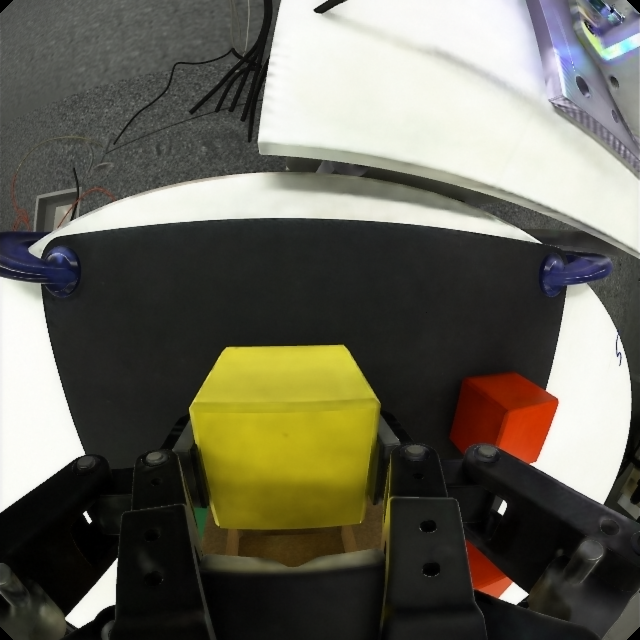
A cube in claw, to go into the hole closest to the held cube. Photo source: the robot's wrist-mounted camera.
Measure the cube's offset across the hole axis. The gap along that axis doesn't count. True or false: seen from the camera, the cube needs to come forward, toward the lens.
True
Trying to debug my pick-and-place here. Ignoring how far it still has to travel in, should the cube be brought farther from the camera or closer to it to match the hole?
Closer
